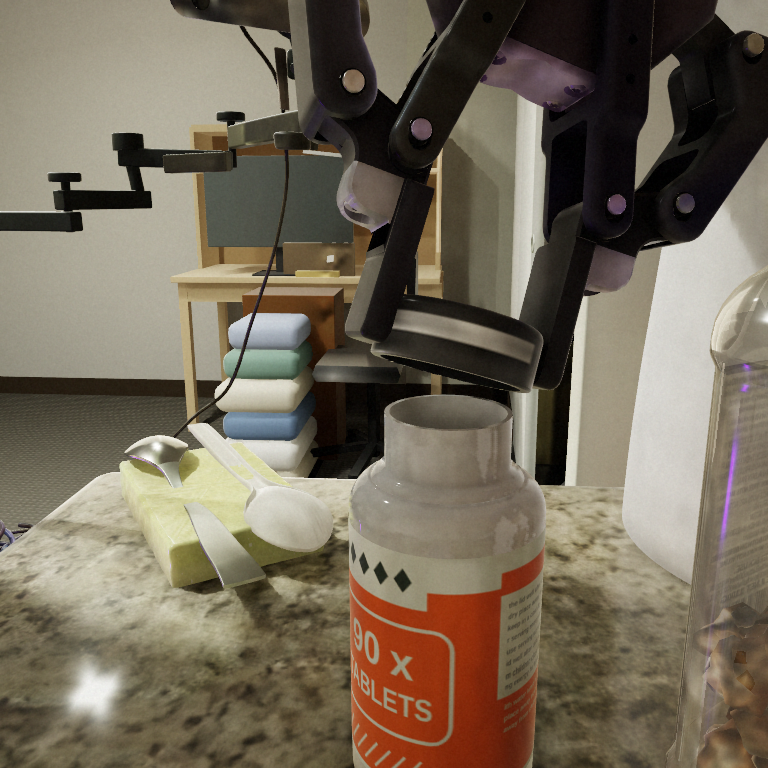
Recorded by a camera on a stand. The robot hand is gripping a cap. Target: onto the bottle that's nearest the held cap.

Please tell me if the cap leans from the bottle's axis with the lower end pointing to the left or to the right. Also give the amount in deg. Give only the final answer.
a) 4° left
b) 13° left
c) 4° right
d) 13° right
b
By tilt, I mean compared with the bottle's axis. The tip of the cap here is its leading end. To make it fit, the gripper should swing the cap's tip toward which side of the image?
Right
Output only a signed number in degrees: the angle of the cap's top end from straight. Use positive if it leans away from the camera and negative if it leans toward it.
17
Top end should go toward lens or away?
toward
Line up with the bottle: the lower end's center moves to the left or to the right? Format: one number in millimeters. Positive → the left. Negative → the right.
0.2
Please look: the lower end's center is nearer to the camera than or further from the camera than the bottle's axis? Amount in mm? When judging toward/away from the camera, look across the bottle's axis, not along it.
Nearer, 0.5 mm
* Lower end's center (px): (449, 373)
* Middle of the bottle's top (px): (447, 411)
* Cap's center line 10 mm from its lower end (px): (459, 333)
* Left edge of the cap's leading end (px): (370, 353)
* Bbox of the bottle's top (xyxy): [383, 394, 511, 431]
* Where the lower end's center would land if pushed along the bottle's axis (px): (448, 411)
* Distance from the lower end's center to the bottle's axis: 0.6 mm
